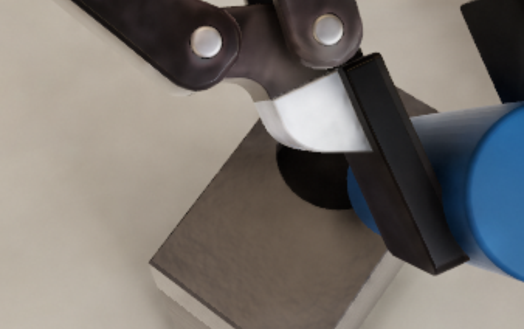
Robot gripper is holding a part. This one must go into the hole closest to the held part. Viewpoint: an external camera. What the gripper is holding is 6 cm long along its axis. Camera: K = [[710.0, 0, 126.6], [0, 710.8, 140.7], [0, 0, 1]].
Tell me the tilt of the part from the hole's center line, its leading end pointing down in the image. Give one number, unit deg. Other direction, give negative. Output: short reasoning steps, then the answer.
Leading end at (407, 180)
30 mm back along its center line: (467, 185)
If it were straight, that would be at (446, 132)
The difference has a component of 51.2 px down in the image
At about 4.9 px/mm, that's 51.2 / 4.9 = 10.4 mm
Its rear end leans asin(10.4 / 30) = 20° that way, so its leading end points up in the image
So: -20
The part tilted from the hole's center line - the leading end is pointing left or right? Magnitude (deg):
5 degrees left
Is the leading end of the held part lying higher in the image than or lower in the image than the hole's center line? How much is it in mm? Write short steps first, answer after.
Leading end at (407, 180), hole at (335, 152)
Gap along the axis ≈ 9.6 mm
Pushed straight in, it lands at (397, 192)
Its miss has a component of 41.7 px down in the image
Scale that way ≈ 3.79 px/mm
Offset = 41.7 / 3.79 = 11.0 mm
So: 11.0 mm lower
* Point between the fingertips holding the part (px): (510, 219)
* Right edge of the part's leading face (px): (469, 177)
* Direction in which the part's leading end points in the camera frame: [0.01, 0.02, 1.00]
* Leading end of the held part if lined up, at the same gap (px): (342, 139)
